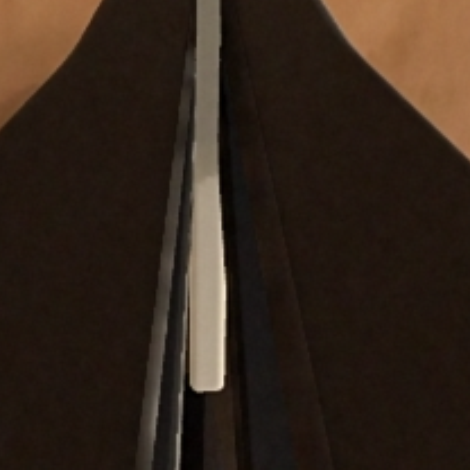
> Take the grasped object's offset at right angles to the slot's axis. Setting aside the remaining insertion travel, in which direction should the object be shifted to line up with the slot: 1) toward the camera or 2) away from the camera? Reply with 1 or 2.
1

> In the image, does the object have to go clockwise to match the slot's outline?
No.

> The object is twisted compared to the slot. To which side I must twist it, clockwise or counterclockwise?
Counterclockwise

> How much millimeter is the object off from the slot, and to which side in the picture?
1.5 mm to the right

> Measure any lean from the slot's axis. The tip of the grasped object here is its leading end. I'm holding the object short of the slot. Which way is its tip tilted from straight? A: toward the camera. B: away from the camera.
B

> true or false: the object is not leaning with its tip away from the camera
false

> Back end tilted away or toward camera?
toward
